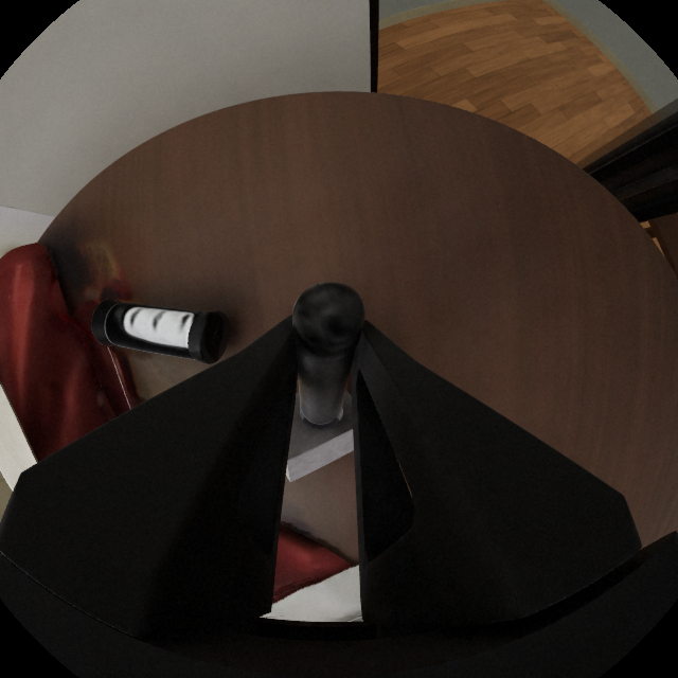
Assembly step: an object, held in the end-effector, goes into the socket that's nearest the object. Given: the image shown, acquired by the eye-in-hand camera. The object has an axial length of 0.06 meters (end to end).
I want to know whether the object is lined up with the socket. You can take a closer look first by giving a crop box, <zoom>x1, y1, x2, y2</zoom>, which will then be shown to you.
<zoom>170, 250, 420, 500</zoom>
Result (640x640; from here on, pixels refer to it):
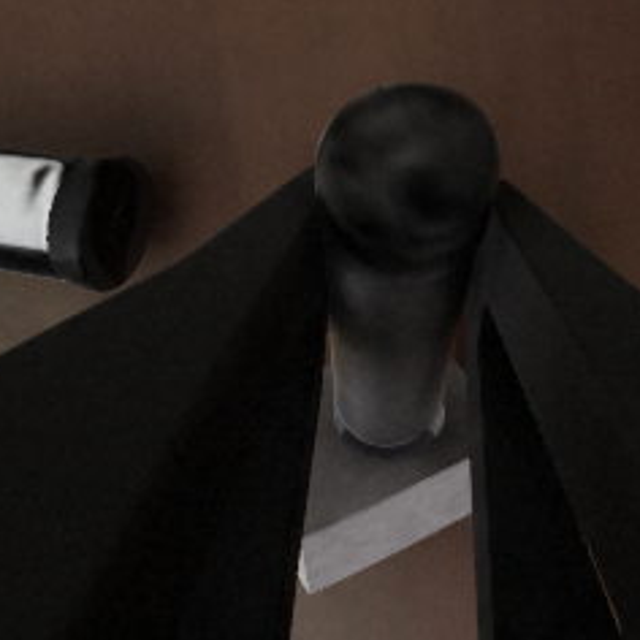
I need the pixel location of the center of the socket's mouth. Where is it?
(389, 412)
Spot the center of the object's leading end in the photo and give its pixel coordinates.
(385, 407)
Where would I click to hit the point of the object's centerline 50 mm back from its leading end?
(399, 201)
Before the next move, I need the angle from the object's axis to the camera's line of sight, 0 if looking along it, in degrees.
24 degrees
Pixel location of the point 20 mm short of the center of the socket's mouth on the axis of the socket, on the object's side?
(393, 326)
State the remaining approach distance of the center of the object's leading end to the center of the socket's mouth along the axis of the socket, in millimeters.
1.5 mm
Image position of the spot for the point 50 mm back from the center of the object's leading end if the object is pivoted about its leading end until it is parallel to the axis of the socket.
(400, 131)
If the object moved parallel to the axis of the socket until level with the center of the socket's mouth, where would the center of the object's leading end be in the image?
(385, 412)
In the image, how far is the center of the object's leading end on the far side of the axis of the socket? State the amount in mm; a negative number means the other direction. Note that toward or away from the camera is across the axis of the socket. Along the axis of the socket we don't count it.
-0.1
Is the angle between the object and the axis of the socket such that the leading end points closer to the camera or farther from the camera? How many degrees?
Farther, 13 degrees
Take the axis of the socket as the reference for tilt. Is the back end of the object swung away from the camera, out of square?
No
